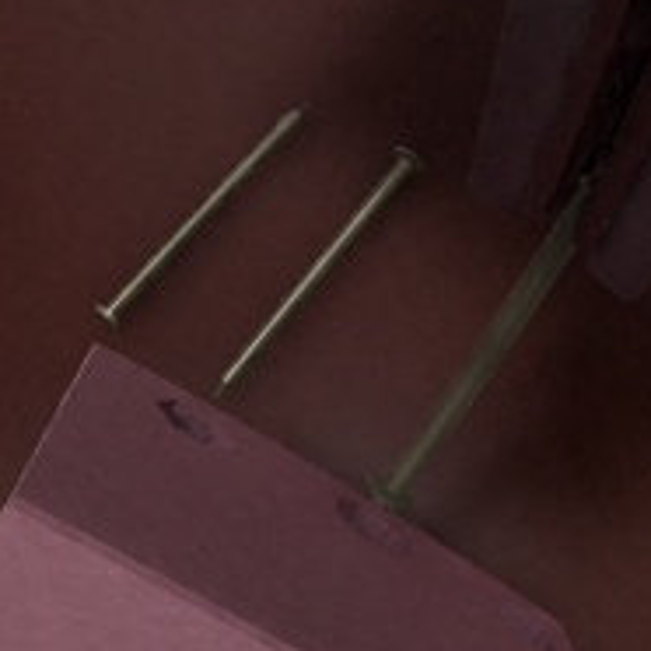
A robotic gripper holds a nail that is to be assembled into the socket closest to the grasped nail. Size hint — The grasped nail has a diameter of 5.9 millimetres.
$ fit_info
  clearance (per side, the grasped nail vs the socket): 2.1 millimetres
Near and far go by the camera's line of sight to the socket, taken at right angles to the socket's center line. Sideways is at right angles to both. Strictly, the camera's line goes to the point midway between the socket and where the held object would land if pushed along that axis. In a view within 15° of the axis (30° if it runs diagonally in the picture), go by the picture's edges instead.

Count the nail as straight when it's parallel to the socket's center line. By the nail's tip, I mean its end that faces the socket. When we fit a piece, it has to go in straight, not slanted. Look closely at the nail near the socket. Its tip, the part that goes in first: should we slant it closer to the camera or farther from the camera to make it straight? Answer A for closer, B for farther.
A
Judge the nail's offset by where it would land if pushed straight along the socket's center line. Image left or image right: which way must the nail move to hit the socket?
Image right
